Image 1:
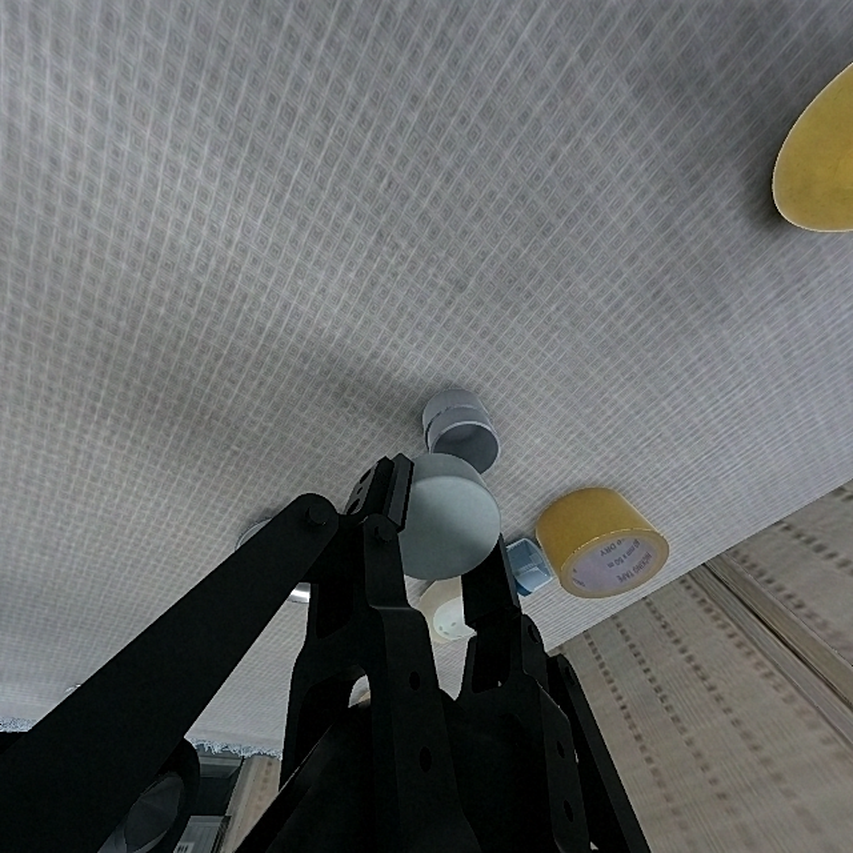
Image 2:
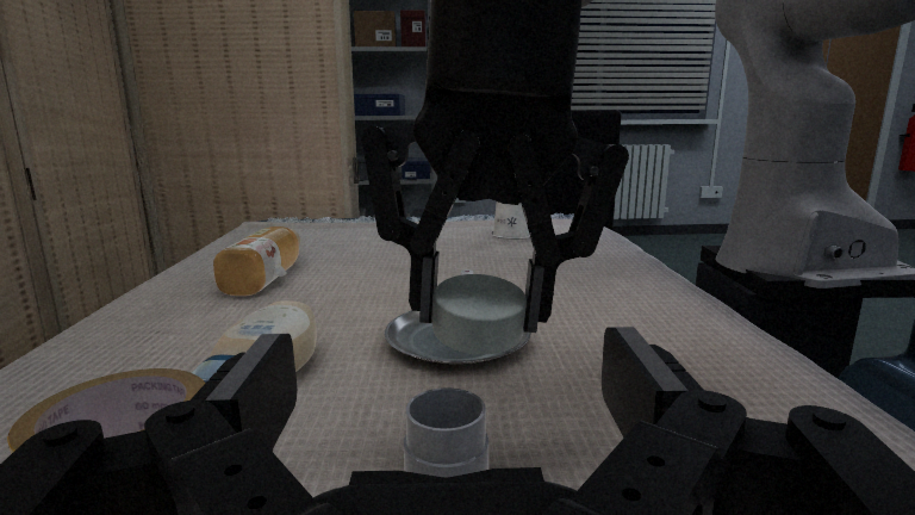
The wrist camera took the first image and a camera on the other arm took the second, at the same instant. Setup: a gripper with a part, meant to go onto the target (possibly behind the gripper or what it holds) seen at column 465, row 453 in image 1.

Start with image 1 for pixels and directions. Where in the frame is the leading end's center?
[433, 501]
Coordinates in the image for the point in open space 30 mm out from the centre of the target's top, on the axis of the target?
[476, 484]
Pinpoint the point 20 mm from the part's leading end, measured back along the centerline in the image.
[440, 529]
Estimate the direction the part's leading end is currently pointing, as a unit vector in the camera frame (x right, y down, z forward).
[-0.12, -0.31, 0.94]
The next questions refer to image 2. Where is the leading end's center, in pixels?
[477, 328]
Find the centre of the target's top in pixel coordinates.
[445, 407]
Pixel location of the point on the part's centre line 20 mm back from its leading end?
[480, 297]
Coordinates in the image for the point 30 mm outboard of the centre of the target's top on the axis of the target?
[445, 358]
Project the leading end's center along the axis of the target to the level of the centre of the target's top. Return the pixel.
[477, 393]
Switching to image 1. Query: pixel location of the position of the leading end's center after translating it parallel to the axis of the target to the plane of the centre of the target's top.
[427, 454]
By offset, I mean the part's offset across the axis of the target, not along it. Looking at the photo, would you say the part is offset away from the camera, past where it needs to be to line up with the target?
No
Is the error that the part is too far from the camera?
No
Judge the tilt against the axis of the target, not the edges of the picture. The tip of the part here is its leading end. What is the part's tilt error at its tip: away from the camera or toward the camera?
The tip is off by 9° away from the camera.
